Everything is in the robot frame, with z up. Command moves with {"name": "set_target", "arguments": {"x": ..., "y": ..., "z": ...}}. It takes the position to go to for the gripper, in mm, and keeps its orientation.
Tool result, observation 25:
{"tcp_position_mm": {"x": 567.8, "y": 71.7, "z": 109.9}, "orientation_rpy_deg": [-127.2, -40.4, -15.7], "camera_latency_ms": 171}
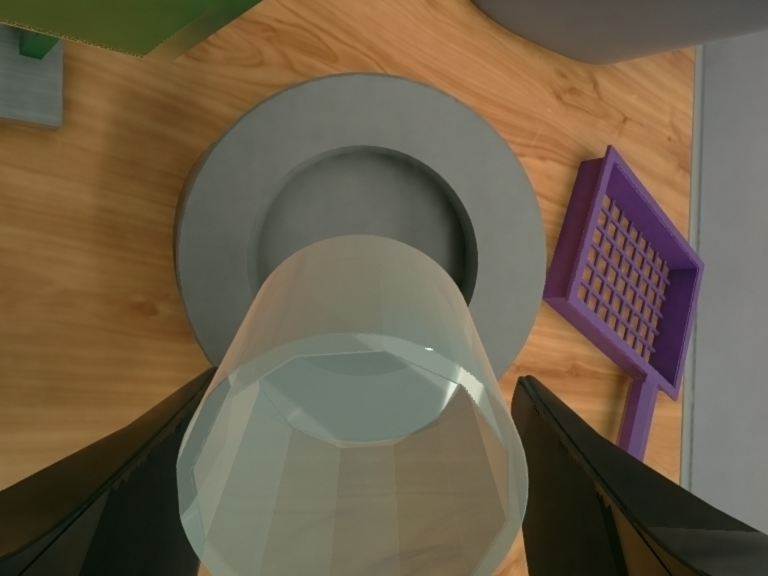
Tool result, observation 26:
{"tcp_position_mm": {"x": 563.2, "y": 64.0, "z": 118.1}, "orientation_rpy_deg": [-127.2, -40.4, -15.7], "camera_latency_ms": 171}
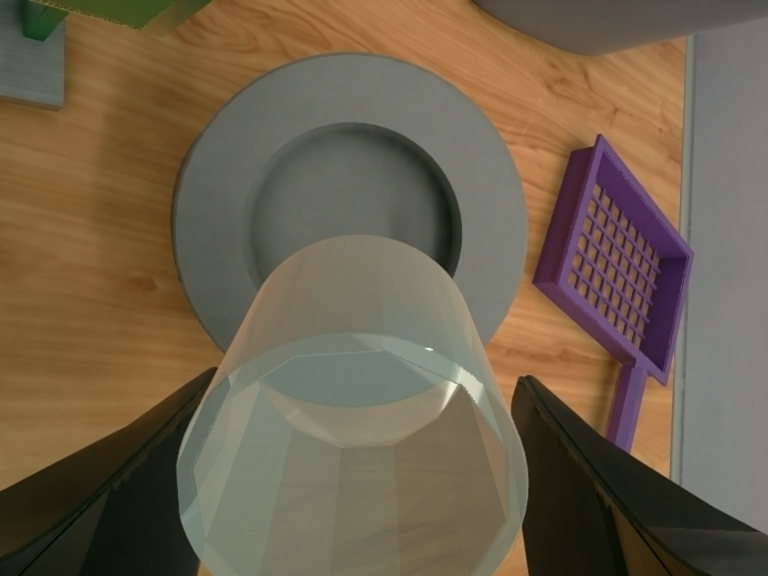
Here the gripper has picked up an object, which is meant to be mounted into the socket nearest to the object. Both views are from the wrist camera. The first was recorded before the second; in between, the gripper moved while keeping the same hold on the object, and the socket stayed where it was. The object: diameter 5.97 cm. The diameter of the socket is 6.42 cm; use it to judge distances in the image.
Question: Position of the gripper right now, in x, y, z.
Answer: {"x": 563.2, "y": 64.0, "z": 118.1}
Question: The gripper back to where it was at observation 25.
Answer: {"name": "set_target", "arguments": {"x": 567.8, "y": 71.7, "z": 109.9}}
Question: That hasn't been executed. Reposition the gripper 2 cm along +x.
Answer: {"name": "set_target", "arguments": {"x": 583.2, "y": 64.0, "z": 118.1}}
